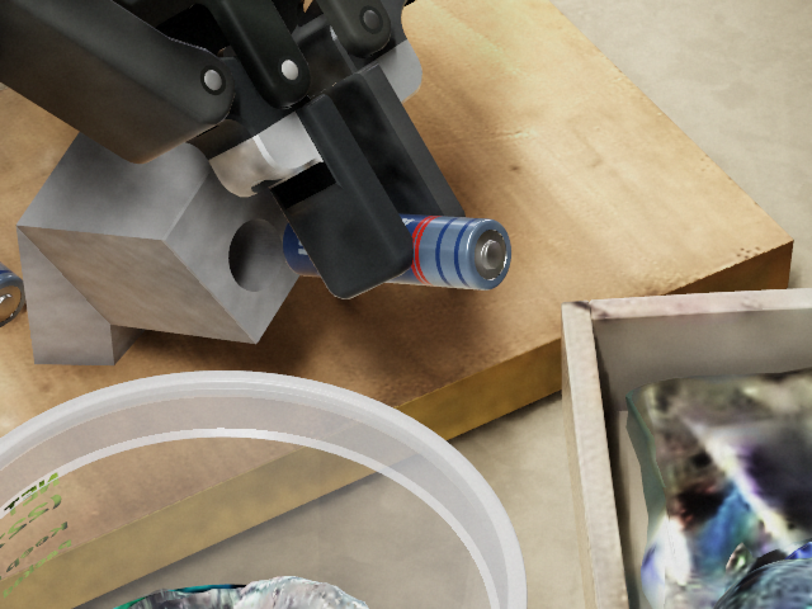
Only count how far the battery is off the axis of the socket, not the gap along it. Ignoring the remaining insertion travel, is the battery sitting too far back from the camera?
Yes.

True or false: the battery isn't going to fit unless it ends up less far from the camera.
True

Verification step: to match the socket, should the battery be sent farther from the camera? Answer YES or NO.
NO

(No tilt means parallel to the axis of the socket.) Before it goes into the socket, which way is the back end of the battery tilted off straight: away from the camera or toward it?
The back end is tilted 3° away from the camera.

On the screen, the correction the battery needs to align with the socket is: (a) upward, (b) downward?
(b) downward

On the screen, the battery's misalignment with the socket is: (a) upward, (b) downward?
(a) upward
